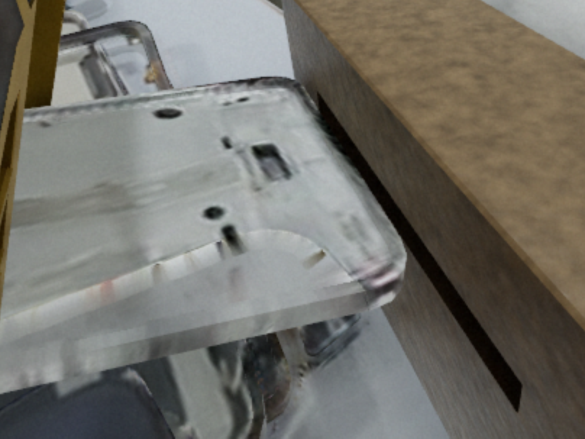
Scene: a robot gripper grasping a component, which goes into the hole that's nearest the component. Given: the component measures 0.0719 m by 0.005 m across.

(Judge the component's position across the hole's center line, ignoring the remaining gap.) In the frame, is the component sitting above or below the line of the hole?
Above

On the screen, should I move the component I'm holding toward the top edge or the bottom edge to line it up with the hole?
bottom

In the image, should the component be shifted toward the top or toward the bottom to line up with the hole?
Toward the bottom

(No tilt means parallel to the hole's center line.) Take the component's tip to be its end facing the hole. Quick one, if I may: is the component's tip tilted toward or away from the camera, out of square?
Away

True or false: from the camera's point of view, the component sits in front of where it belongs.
False

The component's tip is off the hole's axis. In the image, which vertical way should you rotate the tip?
Up
